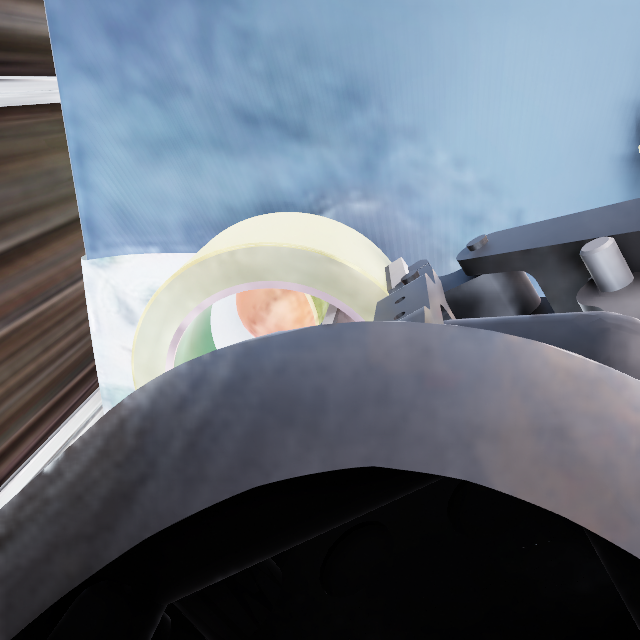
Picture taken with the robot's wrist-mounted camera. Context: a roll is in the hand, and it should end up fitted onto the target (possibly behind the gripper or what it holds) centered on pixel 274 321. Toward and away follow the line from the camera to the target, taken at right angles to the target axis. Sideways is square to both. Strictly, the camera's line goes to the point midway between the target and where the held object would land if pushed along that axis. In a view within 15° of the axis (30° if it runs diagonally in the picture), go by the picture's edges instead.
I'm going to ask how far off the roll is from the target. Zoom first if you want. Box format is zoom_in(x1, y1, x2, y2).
zoom_in(100, 180, 440, 520)
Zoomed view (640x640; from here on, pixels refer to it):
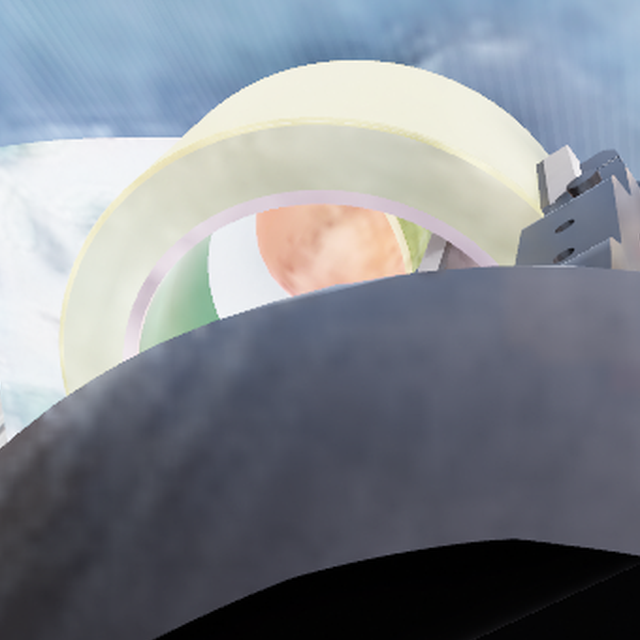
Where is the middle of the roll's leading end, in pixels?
(364, 282)
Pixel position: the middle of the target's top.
(327, 266)
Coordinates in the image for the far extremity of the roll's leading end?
(290, 446)
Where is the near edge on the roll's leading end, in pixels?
(455, 81)
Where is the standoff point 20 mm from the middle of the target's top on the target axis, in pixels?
(307, 306)
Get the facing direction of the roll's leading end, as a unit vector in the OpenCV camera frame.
[0.06, -0.41, 0.91]
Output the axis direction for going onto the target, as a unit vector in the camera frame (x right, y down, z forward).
[0.14, -0.45, 0.88]
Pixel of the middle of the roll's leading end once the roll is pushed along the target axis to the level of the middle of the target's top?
(370, 268)
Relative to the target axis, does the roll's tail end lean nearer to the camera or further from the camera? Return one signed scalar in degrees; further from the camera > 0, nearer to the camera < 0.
-4
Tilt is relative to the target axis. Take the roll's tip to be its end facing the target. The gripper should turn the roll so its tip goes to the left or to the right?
So the tip goes to the right.
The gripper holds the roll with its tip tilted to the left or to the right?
The tip is tilted to the left.
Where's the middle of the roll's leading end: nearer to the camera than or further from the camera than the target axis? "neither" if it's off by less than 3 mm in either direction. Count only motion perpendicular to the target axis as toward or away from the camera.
nearer
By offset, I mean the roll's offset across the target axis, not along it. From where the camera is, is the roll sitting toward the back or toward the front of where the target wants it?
front
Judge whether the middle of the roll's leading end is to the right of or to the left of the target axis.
right
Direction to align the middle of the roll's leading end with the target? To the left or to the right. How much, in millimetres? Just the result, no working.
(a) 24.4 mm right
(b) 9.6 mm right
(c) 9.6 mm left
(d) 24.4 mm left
c
